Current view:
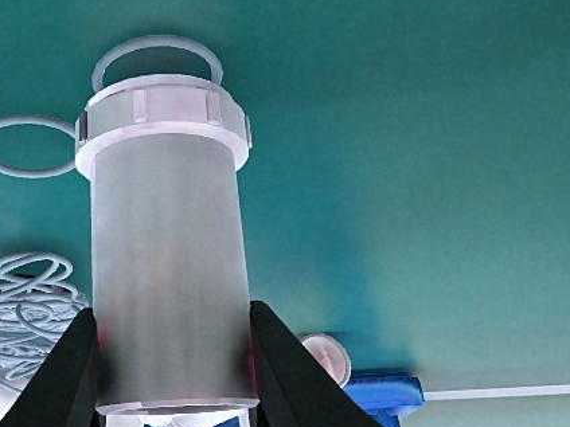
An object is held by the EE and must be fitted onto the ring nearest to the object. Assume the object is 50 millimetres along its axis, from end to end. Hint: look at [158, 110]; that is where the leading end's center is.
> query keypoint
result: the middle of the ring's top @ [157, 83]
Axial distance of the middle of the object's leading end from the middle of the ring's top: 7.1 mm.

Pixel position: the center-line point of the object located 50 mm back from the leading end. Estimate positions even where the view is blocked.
[177, 407]
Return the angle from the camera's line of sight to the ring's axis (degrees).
53°
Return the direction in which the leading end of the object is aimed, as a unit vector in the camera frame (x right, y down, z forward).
[-0.04, -0.92, 0.39]
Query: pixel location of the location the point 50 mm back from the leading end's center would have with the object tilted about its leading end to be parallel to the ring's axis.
[179, 402]
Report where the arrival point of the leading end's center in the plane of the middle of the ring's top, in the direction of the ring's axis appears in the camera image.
[156, 78]
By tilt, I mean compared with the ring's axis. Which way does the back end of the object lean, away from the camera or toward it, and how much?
Away from the camera, 7 degrees.
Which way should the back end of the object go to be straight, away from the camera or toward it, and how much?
Toward the camera, 7 degrees.
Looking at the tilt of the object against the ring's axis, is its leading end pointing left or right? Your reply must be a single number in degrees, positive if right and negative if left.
0
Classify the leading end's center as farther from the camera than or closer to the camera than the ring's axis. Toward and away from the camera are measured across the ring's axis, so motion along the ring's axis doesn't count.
closer
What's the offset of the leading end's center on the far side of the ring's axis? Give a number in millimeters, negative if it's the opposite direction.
-2
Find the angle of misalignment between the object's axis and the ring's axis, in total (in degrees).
7°
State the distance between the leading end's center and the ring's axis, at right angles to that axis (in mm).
2 mm
